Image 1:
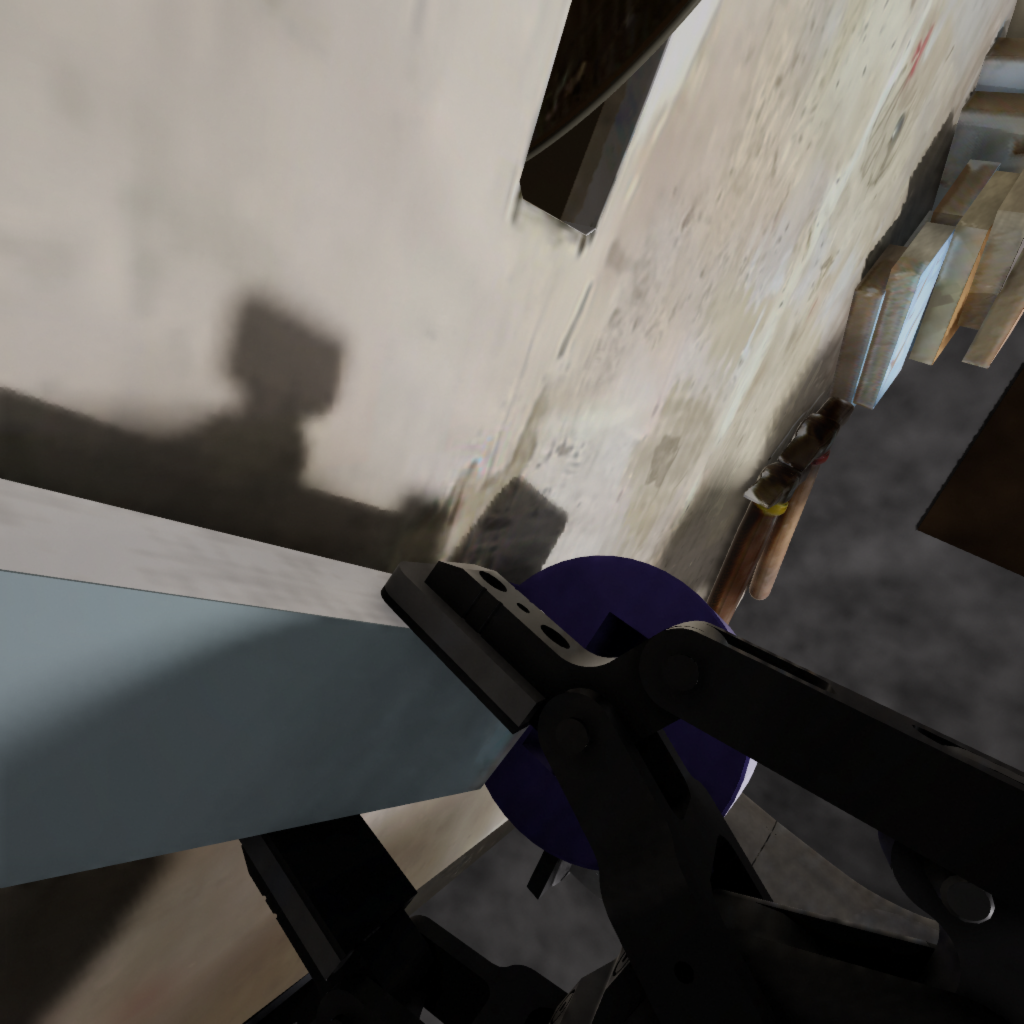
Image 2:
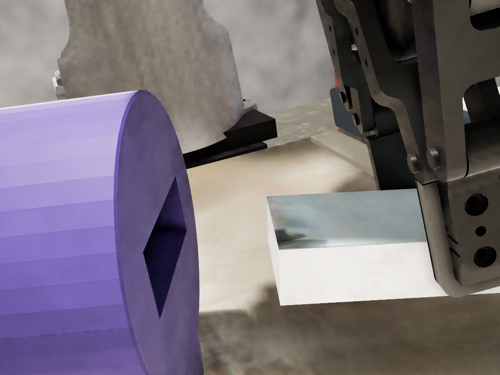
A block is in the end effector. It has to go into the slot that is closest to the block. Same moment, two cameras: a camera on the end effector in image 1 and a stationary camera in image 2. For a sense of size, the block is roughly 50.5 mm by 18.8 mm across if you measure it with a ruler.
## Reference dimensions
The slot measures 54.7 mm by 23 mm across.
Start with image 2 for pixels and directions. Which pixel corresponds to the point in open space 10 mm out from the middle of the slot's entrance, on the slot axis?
(198, 236)
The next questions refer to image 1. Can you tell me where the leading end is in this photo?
(511, 698)
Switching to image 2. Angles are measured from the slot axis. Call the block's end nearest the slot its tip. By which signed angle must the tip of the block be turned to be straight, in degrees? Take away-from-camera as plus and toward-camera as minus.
+7°
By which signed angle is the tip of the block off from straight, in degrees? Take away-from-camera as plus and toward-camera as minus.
-7°
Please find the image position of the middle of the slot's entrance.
(168, 239)
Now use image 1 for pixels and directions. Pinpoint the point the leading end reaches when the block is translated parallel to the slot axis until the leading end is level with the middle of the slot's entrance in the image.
(555, 699)
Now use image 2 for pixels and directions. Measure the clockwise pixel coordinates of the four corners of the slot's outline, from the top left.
(175, 175), (186, 230), (159, 319), (142, 252)
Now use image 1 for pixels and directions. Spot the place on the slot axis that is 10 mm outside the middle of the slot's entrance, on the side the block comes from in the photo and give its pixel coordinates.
(581, 699)
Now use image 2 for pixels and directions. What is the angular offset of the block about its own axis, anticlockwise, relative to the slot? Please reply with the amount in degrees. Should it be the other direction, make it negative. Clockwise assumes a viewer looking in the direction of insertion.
-6
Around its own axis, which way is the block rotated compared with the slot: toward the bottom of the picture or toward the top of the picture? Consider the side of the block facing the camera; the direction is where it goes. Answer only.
up
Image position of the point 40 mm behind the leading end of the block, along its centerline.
(387, 238)
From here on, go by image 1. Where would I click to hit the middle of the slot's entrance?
(592, 699)
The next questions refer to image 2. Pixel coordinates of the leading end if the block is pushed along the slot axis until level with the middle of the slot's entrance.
(178, 254)
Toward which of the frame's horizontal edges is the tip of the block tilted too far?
Toward the top edge
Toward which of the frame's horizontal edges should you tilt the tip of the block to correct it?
Toward the bottom edge
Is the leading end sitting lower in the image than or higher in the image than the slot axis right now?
lower
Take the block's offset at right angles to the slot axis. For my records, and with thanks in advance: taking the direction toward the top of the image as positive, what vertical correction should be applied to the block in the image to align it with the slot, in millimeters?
+5.3 mm
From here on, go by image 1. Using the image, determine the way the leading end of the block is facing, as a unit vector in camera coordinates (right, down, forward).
[0.57, 0.27, 0.78]
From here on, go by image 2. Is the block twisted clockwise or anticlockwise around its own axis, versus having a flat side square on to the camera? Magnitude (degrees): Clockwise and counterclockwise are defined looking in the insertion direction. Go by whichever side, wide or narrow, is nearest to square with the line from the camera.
anticlockwise, 23°
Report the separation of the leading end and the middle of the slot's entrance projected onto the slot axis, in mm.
33.4 mm
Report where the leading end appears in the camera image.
(272, 244)
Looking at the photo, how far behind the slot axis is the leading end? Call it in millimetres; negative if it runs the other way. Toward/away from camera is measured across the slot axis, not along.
12.1
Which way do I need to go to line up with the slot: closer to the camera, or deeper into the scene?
Closer to the camera.
